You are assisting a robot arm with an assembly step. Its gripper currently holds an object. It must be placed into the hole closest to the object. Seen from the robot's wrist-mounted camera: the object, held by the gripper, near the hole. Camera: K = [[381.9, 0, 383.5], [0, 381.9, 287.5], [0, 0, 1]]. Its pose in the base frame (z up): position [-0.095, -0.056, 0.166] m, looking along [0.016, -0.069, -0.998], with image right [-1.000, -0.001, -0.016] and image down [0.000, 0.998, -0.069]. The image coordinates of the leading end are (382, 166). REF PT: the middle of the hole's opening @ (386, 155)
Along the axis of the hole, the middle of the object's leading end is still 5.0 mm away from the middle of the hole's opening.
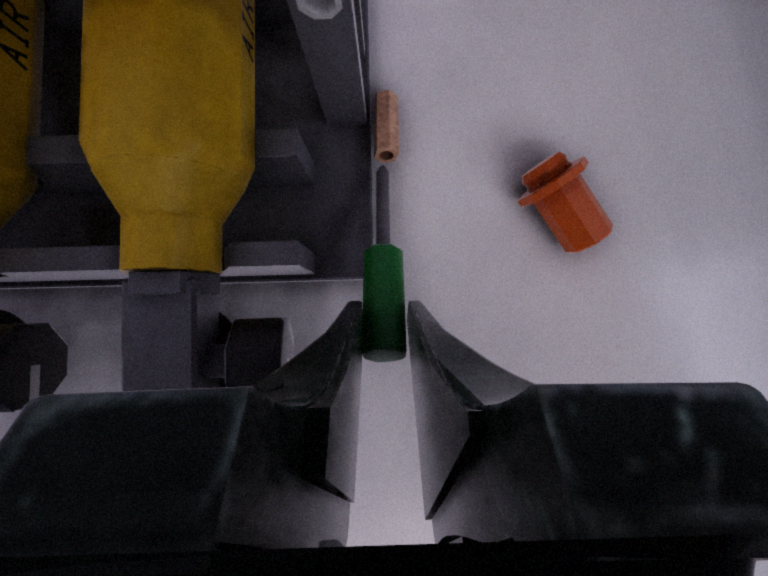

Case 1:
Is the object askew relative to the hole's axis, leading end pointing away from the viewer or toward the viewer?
away
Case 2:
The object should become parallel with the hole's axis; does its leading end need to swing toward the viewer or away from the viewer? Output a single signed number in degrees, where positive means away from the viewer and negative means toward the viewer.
-11
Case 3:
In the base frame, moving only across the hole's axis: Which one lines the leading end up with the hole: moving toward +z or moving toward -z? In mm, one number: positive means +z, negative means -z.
2
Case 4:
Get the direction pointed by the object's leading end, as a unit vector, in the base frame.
[0.02, -0.91, -0.41]
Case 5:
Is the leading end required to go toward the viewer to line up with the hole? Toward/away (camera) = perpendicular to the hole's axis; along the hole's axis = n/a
yes
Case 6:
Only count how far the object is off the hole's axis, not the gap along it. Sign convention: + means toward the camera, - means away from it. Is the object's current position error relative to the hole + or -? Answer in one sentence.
The error is -.
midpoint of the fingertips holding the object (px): (383, 298)
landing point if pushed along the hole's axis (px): (382, 158)
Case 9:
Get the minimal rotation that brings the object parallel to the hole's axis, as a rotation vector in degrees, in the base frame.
[-11, 0, 0]
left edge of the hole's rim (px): (379, 155)
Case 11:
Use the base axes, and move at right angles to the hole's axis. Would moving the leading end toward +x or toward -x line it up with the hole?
-x
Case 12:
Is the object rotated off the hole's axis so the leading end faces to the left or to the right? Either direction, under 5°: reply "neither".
neither
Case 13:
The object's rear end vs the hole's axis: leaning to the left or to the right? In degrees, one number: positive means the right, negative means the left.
0
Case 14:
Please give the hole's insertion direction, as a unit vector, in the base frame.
[0.01, -0.97, -0.23]
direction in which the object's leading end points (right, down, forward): [-0.01, -0.88, 0.47]
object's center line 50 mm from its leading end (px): (383, 254)
